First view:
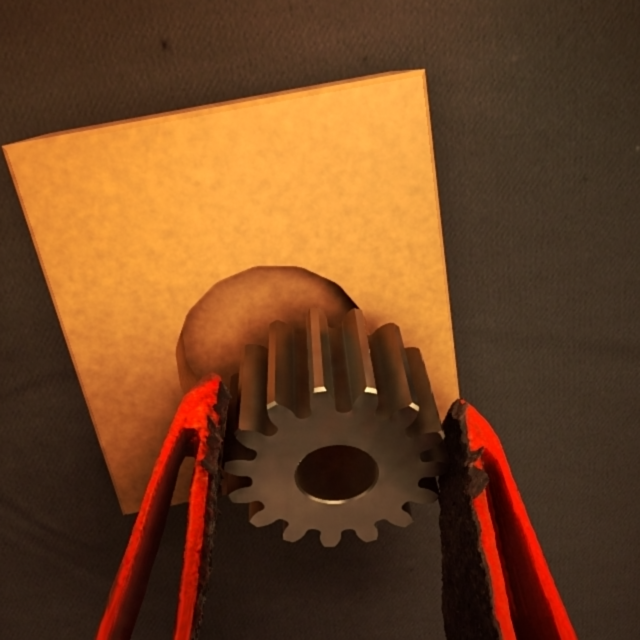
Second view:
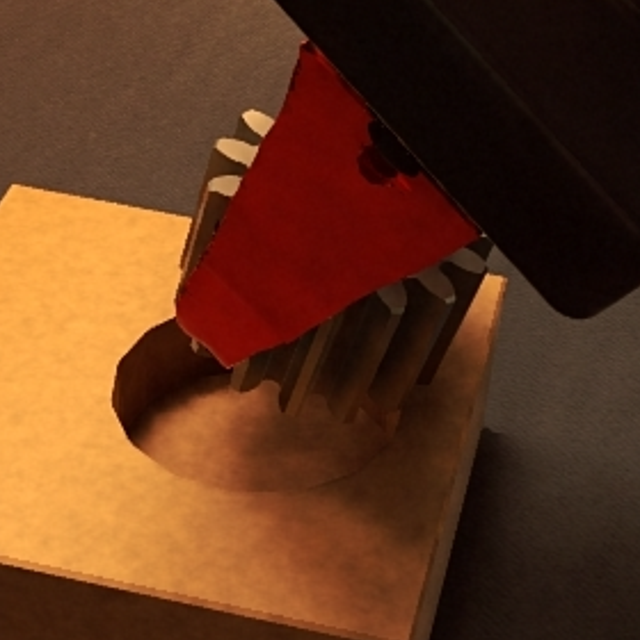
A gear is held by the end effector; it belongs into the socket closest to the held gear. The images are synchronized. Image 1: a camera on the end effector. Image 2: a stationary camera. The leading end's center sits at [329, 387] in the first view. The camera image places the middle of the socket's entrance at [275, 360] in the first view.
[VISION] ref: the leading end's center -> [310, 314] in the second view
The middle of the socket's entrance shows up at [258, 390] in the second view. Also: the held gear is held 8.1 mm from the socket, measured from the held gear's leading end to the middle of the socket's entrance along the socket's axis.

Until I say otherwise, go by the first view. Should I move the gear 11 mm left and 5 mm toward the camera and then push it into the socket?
No. Tilt the gear's tail end 5 degrees right and 14 degrees toward the camera, pivoting on its leading end. Then make that move, and push it straight in.
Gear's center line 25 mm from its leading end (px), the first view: [336, 474]
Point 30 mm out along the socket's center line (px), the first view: [281, 425]
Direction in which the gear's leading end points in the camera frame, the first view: [-0.04, -0.56, 0.82]
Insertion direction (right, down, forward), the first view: [-0.10, -0.34, 0.94]
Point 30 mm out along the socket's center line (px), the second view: [263, 229]
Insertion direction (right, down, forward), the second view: [-0.07, 0.71, 0.70]
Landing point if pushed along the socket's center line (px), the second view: [308, 355]
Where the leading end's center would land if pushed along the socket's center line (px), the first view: [325, 372]
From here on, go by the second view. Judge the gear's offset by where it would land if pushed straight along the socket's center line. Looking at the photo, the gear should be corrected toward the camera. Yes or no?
Yes
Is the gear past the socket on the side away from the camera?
Yes
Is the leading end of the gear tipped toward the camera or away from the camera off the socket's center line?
Away
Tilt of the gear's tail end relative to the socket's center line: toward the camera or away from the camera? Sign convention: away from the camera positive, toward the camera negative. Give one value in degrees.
-8
